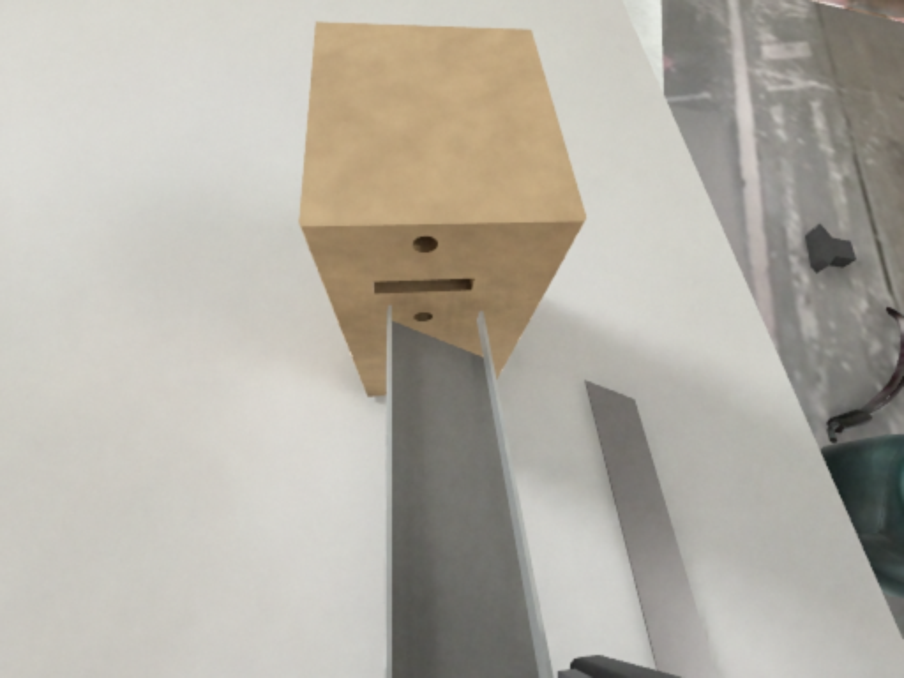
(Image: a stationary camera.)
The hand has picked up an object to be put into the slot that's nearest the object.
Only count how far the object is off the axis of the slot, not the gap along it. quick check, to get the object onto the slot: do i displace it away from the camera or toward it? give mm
toward the camera, 3.2 mm
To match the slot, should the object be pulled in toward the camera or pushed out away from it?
Pulled in
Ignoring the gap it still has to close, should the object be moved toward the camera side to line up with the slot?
Yes
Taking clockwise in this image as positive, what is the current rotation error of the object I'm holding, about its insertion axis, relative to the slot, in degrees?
+8°
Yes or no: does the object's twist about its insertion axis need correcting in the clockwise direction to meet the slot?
No
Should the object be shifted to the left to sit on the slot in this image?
Yes
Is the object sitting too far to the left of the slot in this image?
No
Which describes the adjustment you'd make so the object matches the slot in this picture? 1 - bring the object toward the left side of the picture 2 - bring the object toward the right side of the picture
1
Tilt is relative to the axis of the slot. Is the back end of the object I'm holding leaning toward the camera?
Yes.
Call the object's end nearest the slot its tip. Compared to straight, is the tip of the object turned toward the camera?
No
